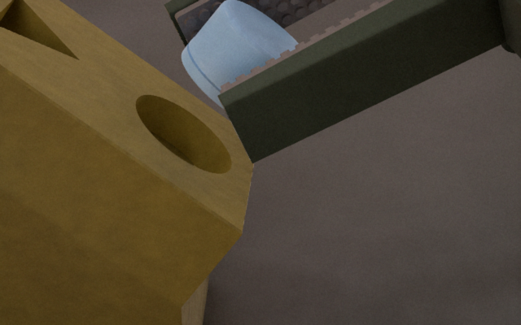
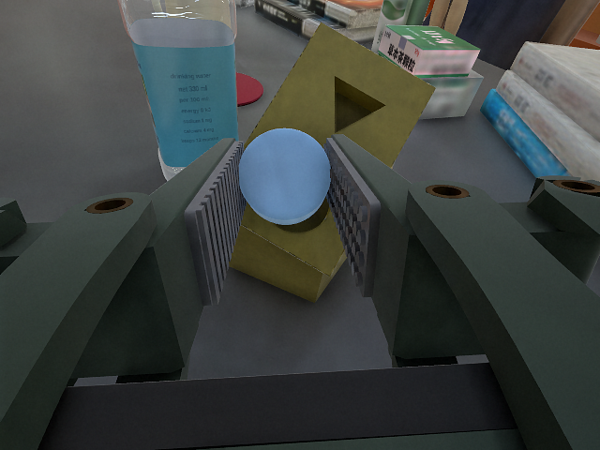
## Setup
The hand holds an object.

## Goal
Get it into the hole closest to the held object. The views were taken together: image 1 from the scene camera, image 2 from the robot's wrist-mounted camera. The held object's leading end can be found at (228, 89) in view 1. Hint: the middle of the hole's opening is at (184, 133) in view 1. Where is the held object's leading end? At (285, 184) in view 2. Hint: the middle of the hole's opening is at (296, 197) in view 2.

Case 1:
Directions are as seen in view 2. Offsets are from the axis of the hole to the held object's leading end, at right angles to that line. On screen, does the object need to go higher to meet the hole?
No

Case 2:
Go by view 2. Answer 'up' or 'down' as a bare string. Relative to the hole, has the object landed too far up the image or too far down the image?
up

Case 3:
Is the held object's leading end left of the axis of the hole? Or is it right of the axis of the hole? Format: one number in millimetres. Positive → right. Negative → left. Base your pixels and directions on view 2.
-4.8

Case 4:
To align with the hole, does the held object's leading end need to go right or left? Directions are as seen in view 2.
Right

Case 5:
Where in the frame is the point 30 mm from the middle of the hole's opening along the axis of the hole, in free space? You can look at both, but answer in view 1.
(248, 51)

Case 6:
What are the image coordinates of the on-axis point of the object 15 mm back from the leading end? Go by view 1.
(262, 47)

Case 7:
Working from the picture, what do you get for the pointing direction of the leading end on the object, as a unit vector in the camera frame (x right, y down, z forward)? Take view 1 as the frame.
[-0.61, 0.71, 0.34]

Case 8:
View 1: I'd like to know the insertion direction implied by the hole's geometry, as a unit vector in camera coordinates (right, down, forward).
[-0.59, 0.73, 0.35]

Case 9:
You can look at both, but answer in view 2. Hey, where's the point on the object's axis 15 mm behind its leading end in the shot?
(284, 175)

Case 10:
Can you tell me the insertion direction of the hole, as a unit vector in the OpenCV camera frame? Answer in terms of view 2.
[-0.04, 0.10, 0.99]

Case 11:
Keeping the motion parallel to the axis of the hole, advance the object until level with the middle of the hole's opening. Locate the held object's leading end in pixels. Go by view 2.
(286, 194)

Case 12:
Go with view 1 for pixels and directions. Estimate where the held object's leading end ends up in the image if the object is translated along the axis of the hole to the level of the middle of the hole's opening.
(186, 142)
